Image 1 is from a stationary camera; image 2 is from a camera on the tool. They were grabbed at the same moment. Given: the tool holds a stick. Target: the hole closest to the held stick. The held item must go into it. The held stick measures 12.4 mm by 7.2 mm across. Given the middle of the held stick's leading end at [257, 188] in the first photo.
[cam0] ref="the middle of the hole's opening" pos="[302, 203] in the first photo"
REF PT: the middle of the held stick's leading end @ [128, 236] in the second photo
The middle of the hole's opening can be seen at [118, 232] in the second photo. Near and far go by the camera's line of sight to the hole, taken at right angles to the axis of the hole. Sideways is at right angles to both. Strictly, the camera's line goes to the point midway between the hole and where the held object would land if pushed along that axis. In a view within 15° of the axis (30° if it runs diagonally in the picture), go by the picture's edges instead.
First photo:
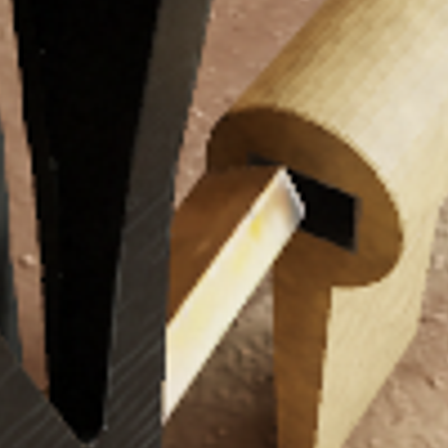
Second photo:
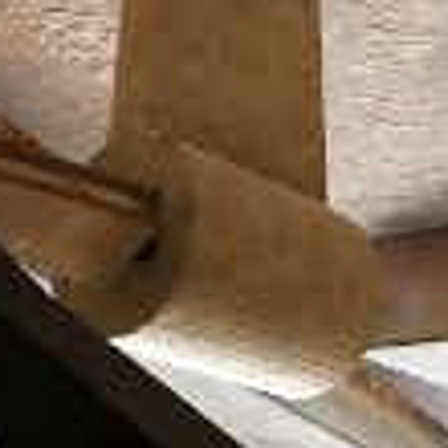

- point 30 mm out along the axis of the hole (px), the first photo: [176, 363]
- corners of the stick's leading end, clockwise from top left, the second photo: [148, 184], [165, 227], [108, 289], [94, 246]
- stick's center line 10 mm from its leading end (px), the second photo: [66, 219]
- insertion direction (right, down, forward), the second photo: [0.73, 0.38, 0.57]
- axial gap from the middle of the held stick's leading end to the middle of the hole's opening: 2.7 mm
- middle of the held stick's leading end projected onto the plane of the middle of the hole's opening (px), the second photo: [143, 242]
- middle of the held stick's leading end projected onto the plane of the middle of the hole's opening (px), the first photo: [267, 175]

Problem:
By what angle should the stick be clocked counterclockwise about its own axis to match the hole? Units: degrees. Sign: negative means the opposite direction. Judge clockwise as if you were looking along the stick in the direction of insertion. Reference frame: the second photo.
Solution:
-29

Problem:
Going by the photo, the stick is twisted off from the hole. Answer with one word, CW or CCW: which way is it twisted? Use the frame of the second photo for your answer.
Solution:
CCW

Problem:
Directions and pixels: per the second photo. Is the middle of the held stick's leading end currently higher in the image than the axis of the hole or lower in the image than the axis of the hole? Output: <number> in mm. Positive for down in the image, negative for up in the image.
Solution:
0.2

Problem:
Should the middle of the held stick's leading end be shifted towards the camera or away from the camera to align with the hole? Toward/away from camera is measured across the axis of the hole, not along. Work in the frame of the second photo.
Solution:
away

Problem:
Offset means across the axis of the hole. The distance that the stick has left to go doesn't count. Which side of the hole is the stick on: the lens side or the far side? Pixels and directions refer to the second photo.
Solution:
the lens side

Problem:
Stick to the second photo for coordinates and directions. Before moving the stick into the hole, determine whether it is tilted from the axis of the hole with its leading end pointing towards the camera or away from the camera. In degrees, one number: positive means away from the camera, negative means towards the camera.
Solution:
-4

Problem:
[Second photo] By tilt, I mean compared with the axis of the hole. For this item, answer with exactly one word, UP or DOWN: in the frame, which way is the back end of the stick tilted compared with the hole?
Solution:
DOWN
